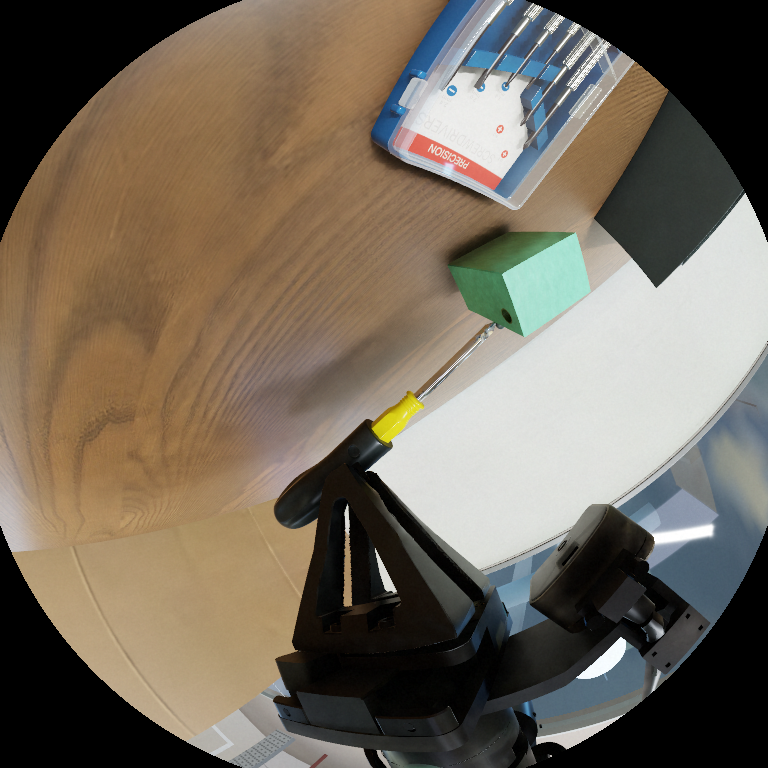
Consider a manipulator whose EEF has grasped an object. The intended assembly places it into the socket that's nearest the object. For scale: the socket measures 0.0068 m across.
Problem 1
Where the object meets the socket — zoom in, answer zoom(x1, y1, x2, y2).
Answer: zoom(410, 280, 520, 390)
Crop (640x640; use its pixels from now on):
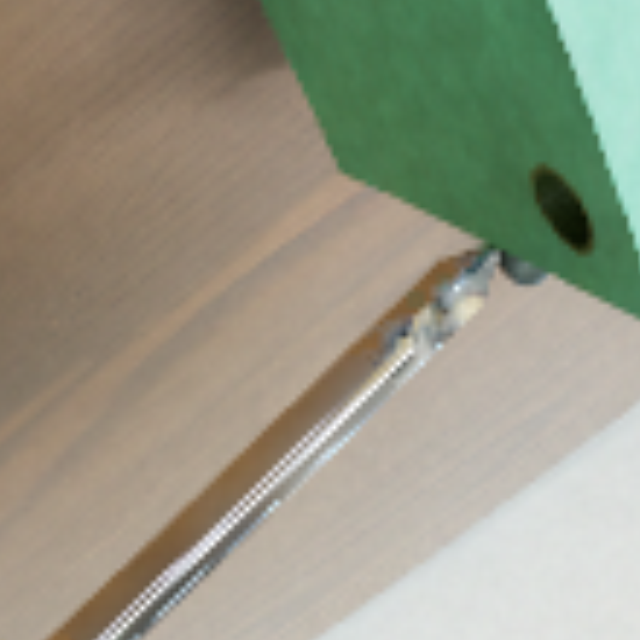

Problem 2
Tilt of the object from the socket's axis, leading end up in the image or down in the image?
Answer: Up
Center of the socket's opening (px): [562, 210]
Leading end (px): [492, 250]
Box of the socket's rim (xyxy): [535, 171, 590, 248]
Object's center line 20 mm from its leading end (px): [308, 432]
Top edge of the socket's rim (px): [538, 172]
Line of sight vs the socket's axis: 66°
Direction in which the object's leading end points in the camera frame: [0.71, -0.69, -0.16]
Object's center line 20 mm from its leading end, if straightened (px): [277, 386]
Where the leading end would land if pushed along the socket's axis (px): [561, 206]
